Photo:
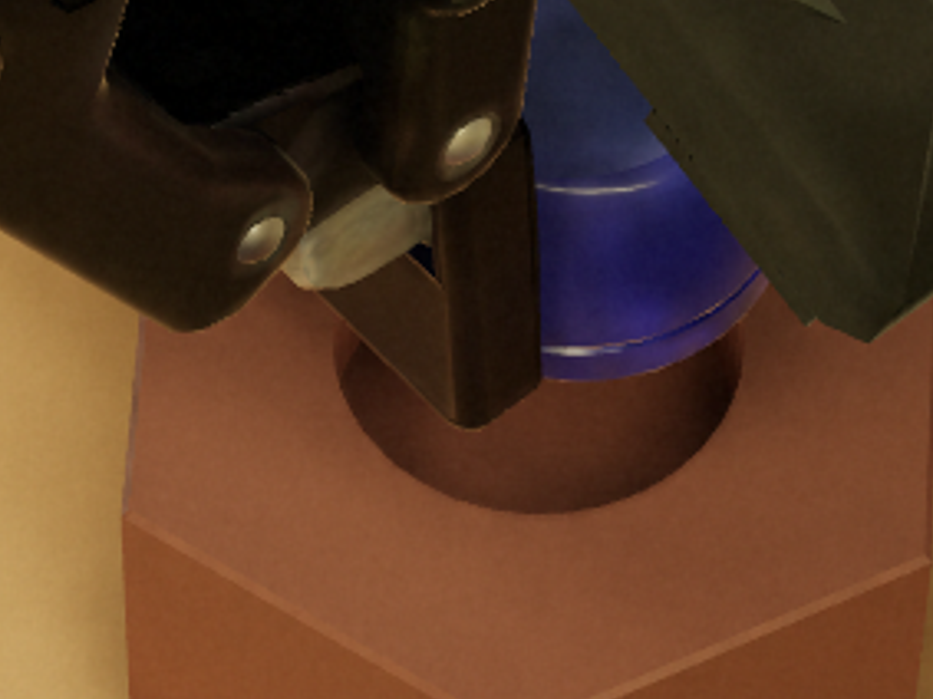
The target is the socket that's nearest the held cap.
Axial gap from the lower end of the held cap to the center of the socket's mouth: 0.0227 m
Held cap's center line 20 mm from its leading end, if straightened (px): (595, 79)
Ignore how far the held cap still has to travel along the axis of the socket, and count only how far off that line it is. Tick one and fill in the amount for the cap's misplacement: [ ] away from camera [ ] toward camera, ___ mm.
Toward camera, 4.7 mm
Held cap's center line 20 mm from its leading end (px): (575, 60)
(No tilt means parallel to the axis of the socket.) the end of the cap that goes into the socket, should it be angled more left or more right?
left
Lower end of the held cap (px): (588, 229)
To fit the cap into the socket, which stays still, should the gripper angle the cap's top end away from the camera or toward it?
Angle the top end 5 degrees toward the camera.
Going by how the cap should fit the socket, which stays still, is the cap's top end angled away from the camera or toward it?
The top end is angled 5 degrees away from the camera.
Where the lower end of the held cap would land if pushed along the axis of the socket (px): (581, 390)
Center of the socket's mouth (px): (538, 337)
